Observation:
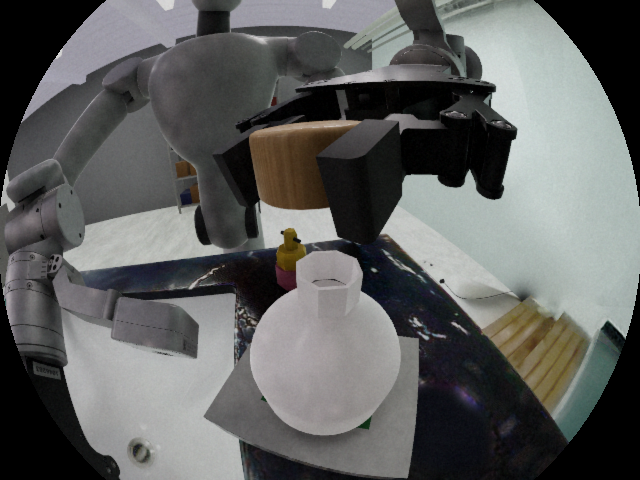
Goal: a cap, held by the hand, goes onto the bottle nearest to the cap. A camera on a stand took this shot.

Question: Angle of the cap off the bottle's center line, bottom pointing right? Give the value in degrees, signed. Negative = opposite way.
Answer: 4
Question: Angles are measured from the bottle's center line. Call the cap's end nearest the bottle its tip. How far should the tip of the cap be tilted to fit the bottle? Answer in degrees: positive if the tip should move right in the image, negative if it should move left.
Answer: -4°
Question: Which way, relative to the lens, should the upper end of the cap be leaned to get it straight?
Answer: Away from the lens
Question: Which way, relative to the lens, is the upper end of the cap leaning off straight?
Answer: Toward the lens
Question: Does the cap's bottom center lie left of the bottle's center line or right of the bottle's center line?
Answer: left
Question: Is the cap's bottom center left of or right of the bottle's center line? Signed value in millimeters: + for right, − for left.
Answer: -4.4
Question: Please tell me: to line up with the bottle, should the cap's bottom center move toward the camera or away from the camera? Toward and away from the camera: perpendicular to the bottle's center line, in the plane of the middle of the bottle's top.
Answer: away
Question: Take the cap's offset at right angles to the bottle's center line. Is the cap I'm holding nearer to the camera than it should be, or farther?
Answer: It's nearer than it should be.
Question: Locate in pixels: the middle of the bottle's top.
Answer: (328, 267)
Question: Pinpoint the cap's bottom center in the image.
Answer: (314, 186)
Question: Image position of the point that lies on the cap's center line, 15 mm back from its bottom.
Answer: (309, 130)
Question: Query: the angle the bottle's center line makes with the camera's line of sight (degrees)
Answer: 54°
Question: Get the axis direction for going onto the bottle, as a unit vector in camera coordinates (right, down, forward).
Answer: [0.00, 0.87, 0.48]
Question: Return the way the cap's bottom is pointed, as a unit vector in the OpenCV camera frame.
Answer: [0.07, 0.83, 0.55]
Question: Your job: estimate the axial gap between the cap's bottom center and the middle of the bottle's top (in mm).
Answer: 30.5 mm
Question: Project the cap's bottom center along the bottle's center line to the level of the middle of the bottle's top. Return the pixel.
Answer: (315, 277)
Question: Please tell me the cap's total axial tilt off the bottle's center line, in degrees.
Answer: 6°
